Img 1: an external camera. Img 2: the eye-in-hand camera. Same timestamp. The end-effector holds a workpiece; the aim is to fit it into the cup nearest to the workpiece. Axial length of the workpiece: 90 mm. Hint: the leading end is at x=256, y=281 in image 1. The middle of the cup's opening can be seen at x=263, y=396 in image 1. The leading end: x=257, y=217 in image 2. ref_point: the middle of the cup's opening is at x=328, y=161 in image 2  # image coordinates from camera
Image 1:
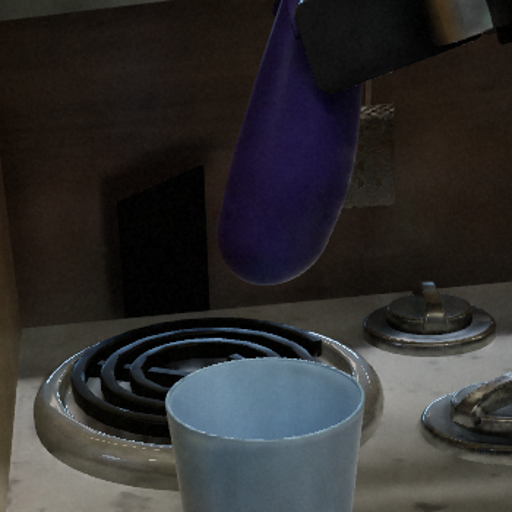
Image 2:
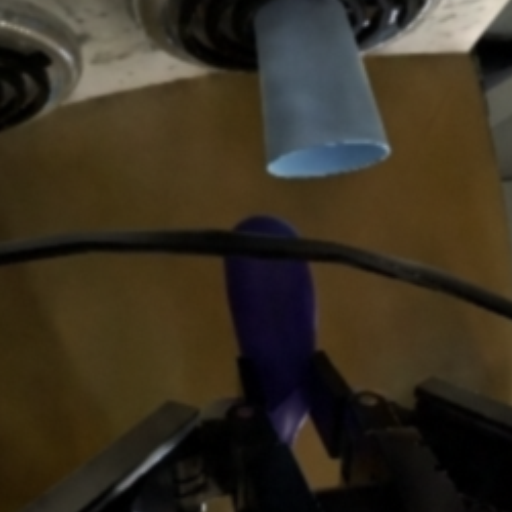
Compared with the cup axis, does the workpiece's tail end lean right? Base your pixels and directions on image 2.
Yes
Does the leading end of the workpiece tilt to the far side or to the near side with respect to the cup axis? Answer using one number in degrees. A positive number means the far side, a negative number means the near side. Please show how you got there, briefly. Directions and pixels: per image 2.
If it were straight, the workpiece would be seen about 82° from end-on
It's seen about 67° from end-on
Its tail end leans 82 - 67 = 15° to the near side, so its leading end points to the far side
So: 15
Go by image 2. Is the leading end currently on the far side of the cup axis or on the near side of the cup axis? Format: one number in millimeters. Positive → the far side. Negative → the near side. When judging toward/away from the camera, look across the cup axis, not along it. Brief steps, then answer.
Image 2: leading end at x=257, y=217, cup at x=328, y=161
Image 1: leading end at x=256, y=281, cup at x=263, y=396
Let g be the gap along the axis, d the offset away from image 2's camera, and s the offset to the right in image 2
s ≈ -30.4 mm
In image 2 it looks 16.6 mm out along the axis: 0.97 g + 0.23 d + 0.02 s = 16.6
In image 1 it looks -1.0 mm across the axis (right is positive): -0.98 d + 0.21 s = -1.0
Solving: g = 19.0 mm, d = -5.5 mm
So: -5.5
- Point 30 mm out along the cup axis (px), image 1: x=260, y=281
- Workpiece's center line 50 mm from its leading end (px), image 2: x=278, y=349
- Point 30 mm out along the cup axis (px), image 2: x=341, y=237
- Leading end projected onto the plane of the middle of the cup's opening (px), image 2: x=249, y=169
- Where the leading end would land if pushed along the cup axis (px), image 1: x=258, y=348
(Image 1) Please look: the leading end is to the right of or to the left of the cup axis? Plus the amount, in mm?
Left, 0.9 mm
